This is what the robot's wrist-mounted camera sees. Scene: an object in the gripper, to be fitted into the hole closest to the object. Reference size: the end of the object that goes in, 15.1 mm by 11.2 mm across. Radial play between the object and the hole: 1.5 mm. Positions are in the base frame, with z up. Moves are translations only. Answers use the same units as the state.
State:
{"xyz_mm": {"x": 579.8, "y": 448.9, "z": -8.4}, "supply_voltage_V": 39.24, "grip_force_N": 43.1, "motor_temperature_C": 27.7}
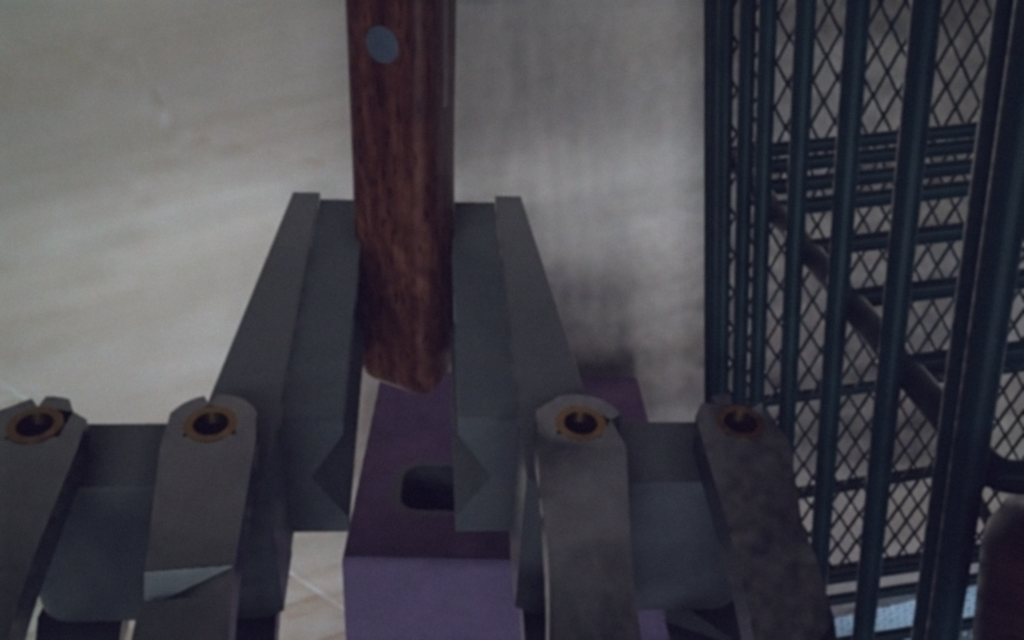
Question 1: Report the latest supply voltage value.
39.24 V
